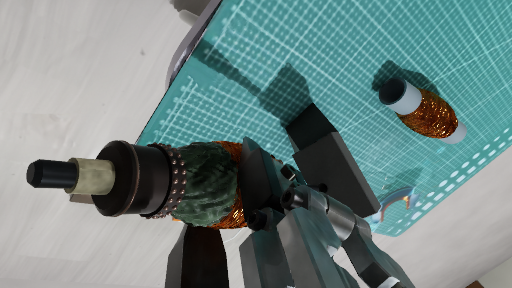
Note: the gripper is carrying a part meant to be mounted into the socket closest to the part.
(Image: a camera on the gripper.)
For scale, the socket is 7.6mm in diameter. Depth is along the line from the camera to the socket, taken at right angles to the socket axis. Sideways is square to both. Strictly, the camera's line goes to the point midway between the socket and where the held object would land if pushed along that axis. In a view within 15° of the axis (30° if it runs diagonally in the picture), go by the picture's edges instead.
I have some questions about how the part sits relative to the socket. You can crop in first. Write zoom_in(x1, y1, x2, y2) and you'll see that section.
zoom_in(260, 130, 360, 230)
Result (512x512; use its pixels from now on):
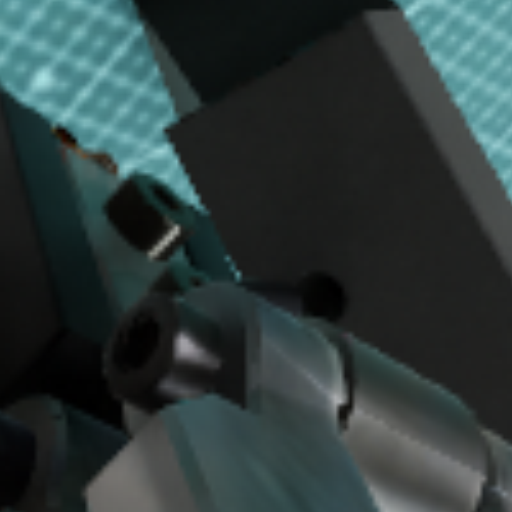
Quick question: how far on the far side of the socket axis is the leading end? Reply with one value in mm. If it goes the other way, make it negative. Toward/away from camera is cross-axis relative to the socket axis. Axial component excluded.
+3.5
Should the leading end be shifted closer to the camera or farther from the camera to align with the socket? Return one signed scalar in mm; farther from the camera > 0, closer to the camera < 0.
-3.5
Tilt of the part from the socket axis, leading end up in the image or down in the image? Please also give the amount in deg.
Hard to tell from this view: somewhere between 30° up and 41° down. A closer look or another angle would help.
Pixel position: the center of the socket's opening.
(318, 300)
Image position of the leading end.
(284, 305)
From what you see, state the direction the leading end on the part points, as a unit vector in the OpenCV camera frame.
[0.59, 0.14, 0.80]
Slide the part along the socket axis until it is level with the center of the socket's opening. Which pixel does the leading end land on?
(290, 302)
